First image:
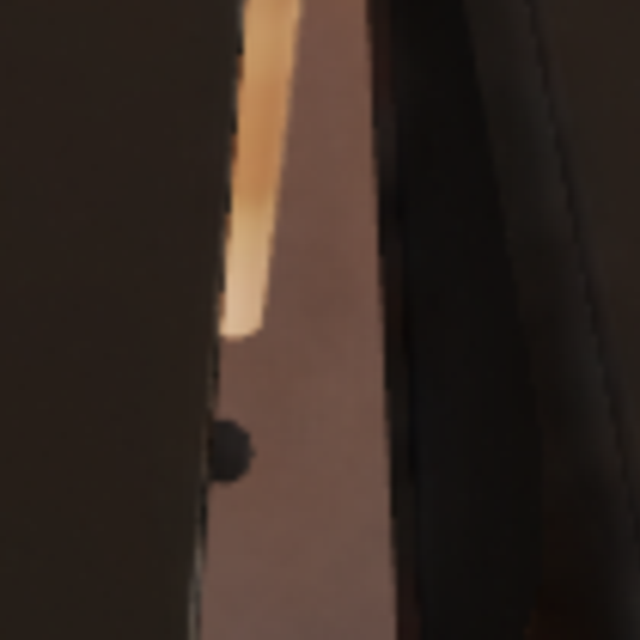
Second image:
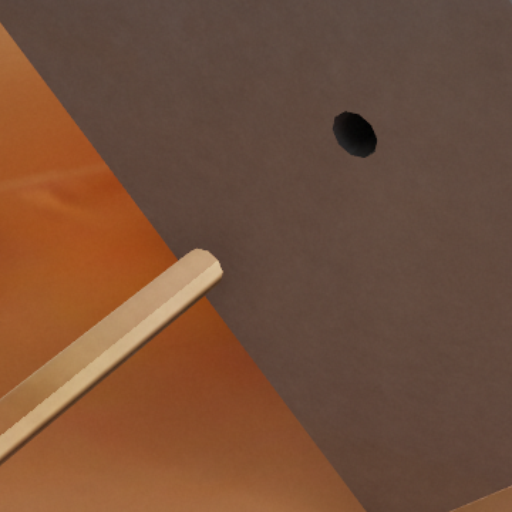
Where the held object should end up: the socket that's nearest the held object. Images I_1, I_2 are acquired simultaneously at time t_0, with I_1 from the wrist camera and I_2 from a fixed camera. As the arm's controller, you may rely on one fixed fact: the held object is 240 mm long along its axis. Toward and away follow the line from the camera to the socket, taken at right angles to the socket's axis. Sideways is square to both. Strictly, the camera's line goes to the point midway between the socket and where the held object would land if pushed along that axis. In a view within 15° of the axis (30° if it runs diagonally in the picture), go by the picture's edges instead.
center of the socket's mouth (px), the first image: x=219, y=451
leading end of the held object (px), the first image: x=236, y=309
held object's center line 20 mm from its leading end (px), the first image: x=246, y=198
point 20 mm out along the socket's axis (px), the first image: x=232, y=343
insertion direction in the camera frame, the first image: [-0.01, 0.61, 0.79]
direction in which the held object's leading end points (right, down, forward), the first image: [0.01, 0.56, 0.83]
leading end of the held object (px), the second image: x=204, y=267
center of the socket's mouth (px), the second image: x=354, y=134
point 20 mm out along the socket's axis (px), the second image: x=236, y=236
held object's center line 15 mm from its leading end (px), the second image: x=102, y=350
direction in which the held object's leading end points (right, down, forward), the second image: [0.40, -0.40, 0.83]
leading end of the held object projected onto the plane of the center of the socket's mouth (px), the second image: x=354, y=137
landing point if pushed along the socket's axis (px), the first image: x=220, y=446
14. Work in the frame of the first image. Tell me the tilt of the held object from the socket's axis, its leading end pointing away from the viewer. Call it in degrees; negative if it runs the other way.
3
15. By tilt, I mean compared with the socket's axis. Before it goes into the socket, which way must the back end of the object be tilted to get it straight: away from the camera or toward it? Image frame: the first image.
The back end must be tilted 3° away from the camera.
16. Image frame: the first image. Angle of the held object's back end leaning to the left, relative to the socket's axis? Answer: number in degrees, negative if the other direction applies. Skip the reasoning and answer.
1
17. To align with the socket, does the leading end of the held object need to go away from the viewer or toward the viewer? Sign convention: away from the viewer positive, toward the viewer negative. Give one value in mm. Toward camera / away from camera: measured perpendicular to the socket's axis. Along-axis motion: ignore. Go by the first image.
0
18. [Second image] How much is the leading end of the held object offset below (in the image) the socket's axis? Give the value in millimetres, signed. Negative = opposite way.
0
